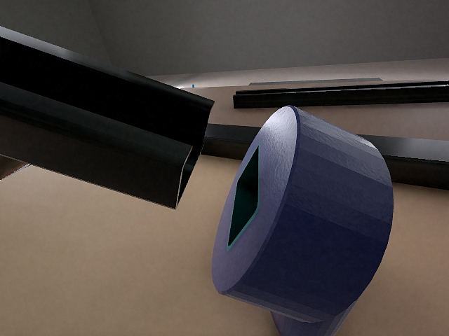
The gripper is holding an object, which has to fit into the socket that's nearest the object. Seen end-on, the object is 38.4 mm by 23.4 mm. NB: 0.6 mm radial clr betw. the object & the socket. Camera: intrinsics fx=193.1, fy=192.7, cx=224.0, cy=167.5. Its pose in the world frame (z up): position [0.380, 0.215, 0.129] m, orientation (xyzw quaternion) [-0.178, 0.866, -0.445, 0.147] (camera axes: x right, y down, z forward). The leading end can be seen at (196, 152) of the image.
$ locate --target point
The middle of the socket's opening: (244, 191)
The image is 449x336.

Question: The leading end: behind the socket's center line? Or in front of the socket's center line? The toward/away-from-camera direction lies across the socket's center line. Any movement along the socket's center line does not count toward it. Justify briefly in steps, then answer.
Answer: Leading end at (196, 152), socket at (244, 191)
Gap along the axis ≈ 23.7 mm
Pushed straight in, it lands at (255, 176)
Its miss has a component of 4.9 px toward the viewer
Scale that way ≈ 0.63 px/mm
Offset = 4.9 / 0.63 = 7.8 mm
Final answer: in front
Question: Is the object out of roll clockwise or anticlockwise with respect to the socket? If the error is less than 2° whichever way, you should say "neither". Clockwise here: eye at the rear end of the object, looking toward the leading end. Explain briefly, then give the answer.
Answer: Across its leading end, its midline runs from (192, 172) to (202, 126)
Matched to the socket, that would run from (190, 175) to (203, 123)
So it's rolled about 9° clockwise
Final answer: clockwise
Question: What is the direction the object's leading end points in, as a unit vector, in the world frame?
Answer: [-0.88, -0.29, -0.38]
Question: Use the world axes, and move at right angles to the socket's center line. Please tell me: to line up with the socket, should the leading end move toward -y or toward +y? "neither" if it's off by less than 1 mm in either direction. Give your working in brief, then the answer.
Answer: Move toward the bottom of the picture ≈ 7.0 mm, along [0.16, 0.69, -0.71]
Move away from the viewer ≈ 7.7 mm, along [0.50, -0.68, -0.54]
y: 7.0 × 0.69 + 7.7 × -0.68 = -0.4 mm
Final answer: neither
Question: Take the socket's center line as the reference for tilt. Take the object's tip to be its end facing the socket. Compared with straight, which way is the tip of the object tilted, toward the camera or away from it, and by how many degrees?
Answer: Toward the camera, 2°
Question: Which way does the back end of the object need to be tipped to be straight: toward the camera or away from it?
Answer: The back end needs to be tipped toward the camera.
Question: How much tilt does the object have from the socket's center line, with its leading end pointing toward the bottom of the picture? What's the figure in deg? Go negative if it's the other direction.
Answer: -4
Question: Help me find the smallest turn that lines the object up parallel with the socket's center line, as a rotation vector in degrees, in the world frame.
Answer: [2, -4, 0]
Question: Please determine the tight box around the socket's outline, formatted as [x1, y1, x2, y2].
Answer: [227, 144, 258, 249]
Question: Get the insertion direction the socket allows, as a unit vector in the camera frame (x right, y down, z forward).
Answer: [0.92, 0.37, 0.10]
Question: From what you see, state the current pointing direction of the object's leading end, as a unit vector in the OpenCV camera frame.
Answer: [0.95, 0.31, 0.06]
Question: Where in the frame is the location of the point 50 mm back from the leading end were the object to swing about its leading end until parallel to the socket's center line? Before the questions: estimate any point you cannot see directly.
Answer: (58, 96)
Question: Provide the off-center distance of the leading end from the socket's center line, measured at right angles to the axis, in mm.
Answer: 10.4 mm
